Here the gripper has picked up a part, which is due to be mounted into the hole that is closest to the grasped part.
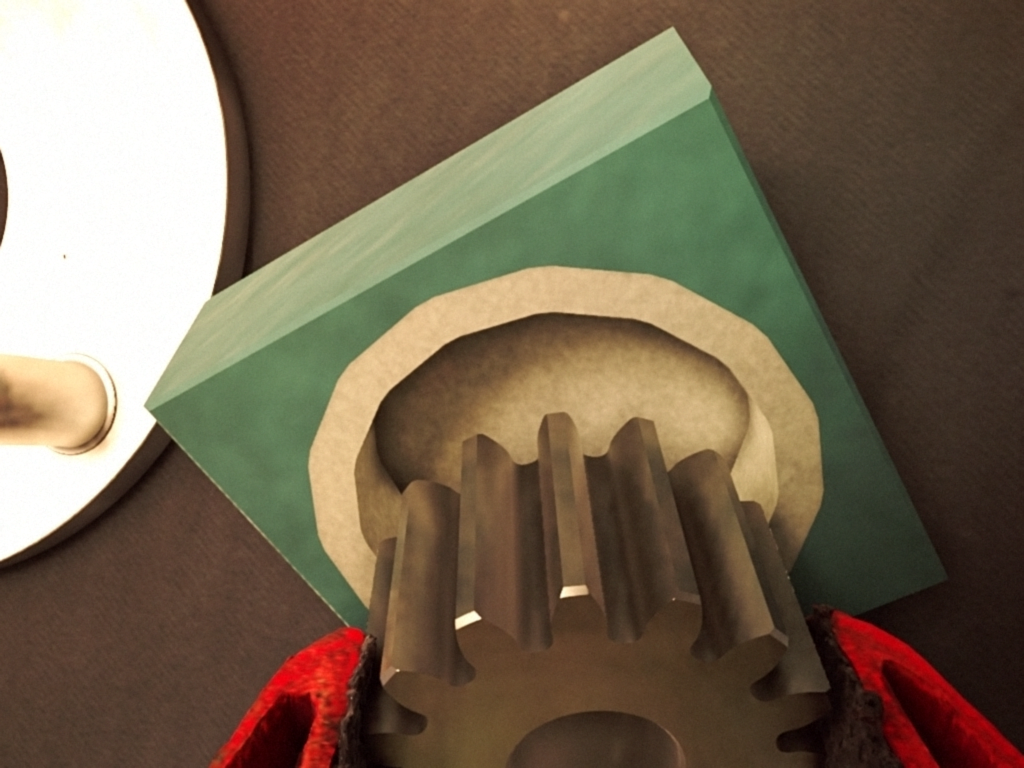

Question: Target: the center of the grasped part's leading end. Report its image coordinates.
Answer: (573, 574)
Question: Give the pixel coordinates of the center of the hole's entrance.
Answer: (565, 500)
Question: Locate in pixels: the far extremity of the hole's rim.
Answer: (576, 650)
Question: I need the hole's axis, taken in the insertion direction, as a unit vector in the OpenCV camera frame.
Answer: [0.00, -0.52, 0.85]
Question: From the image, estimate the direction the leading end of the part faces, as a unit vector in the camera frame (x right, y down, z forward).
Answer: [-0.02, -0.52, 0.86]
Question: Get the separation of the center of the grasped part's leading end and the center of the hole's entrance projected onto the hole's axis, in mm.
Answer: 5.5
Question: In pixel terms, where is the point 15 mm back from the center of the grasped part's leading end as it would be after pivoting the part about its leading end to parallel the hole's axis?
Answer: (581, 681)
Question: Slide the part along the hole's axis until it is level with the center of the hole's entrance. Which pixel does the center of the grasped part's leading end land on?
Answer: (571, 540)
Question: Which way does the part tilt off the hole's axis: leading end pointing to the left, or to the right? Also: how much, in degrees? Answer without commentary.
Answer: 1° left
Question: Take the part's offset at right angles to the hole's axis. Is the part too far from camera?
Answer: Yes
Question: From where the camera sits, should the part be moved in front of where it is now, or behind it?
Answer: in front
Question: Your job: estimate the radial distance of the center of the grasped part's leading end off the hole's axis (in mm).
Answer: 5.9
